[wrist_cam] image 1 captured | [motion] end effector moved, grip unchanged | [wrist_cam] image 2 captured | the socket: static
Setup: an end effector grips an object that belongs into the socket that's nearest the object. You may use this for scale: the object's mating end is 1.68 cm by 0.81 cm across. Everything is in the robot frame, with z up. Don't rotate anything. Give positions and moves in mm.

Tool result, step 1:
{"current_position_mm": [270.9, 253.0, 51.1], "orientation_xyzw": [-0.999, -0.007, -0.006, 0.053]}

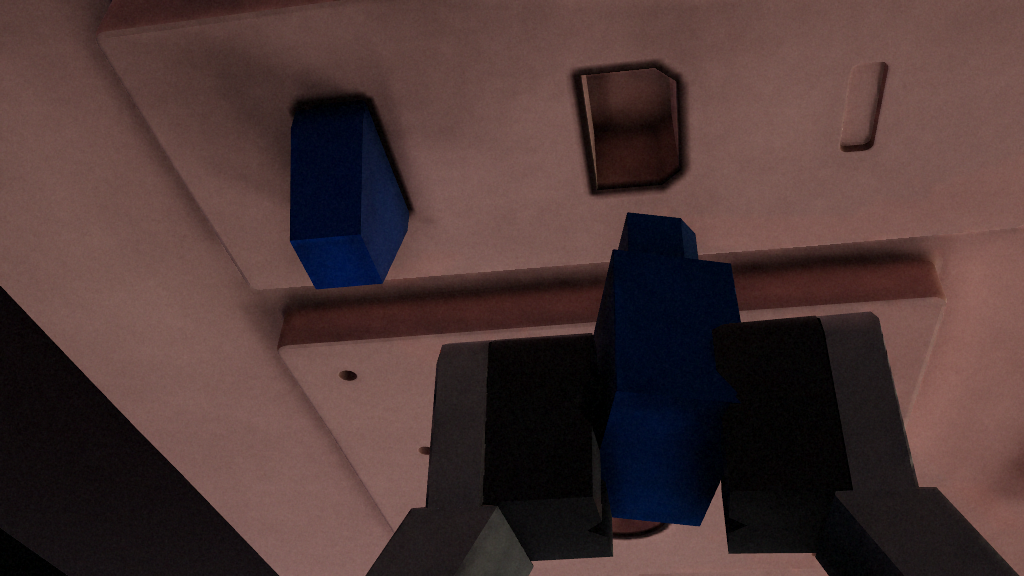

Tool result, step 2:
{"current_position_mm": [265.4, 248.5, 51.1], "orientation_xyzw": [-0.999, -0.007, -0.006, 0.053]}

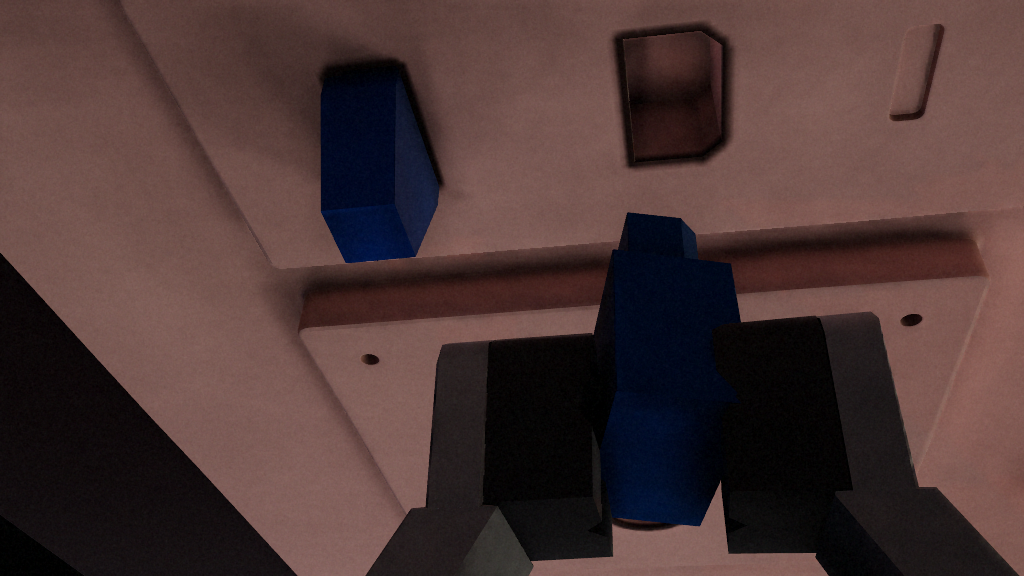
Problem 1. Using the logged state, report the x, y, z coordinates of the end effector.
[265.4, 248.5, 51.1]
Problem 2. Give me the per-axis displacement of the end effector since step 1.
[-5.5, -4.5, 0.0]
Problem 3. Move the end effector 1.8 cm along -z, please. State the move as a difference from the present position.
[0.0, 0.0, -18.0]
